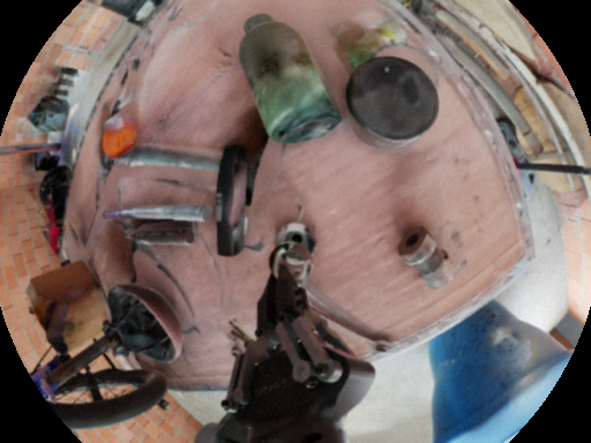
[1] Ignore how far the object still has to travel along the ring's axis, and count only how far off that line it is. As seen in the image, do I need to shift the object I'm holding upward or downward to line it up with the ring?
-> upward
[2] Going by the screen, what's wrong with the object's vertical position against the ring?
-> It's low
